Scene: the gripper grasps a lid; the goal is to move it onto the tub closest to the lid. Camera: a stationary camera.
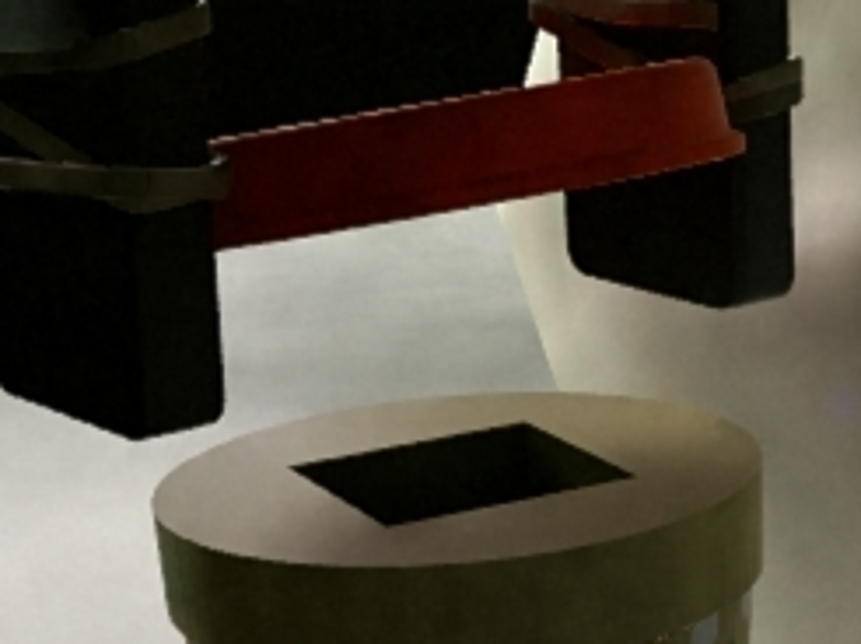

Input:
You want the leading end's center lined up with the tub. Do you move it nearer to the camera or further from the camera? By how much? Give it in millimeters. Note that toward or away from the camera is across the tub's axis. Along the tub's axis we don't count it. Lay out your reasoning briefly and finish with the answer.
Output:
Leading end at (410, 209), tub at (459, 469)
Gap along the axis ≈ 19.7 mm
Pushed straight on, it lands at (433, 457)
Its miss has a component of 13.6 px further from the camera
Scale that way ≈ 3.62 px/mm
Offset = 13.6 / 3.62 = 3.8 mm
Final answer: nearer, 3.8 mm
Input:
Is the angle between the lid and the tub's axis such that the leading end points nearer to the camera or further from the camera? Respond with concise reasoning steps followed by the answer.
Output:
If it were straight, the lid would be seen about 78° from end-on
It's seen about 88° from end-on
Its rear end leans 88 - 78 = 10° further from the camera, so its leading end points nearer to the camera
Final answer: nearer
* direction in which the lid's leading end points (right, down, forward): [0.17, 0.98, 0.12]
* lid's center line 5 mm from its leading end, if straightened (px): (404, 144)
